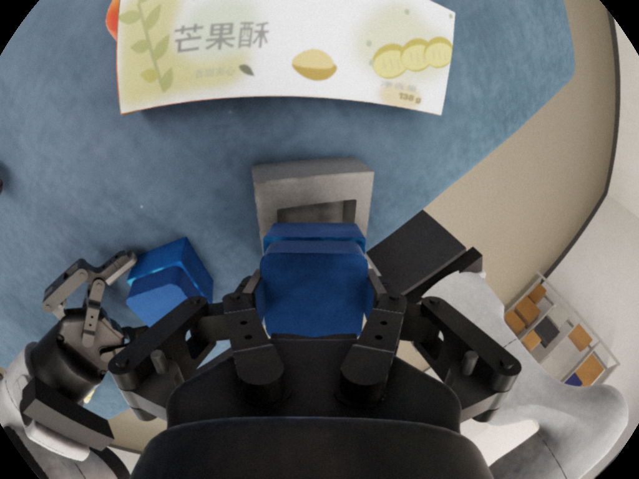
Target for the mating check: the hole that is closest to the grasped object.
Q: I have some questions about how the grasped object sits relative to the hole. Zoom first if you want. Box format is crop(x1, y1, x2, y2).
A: crop(200, 150, 420, 370)
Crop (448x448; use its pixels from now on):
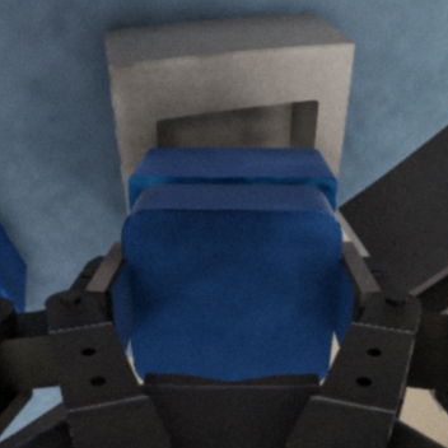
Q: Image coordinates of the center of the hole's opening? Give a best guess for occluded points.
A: (239, 179)
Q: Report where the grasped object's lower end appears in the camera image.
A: (233, 229)
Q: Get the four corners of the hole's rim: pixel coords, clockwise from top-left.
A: (155, 119), (319, 99), (305, 226), (167, 251)
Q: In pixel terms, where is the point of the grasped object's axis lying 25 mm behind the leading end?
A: (232, 257)
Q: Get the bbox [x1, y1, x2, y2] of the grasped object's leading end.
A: [147, 147, 320, 301]
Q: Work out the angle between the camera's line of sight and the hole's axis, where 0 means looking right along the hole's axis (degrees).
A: 38.2°
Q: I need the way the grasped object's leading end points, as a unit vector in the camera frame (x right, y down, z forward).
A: [-0.01, -0.29, 0.96]
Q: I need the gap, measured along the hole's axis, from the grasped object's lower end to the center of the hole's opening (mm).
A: 21 mm
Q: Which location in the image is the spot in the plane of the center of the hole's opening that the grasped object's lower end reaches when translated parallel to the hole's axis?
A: (219, 197)
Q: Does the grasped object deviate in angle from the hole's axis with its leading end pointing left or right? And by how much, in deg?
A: Right, 7.9°
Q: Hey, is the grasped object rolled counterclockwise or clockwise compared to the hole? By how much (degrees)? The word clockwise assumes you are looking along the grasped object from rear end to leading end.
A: Clockwise, 2.7°
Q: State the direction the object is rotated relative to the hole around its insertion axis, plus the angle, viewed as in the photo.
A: clockwise, 2.7°
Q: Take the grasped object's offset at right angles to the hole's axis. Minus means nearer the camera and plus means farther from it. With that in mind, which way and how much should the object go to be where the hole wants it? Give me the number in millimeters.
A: -5 mm
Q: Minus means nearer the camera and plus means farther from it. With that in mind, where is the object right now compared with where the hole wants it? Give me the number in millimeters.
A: +5 mm
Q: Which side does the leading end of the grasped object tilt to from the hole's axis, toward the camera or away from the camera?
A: Away
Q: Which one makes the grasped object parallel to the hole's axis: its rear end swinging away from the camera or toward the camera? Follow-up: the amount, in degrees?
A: Away, 22.7°
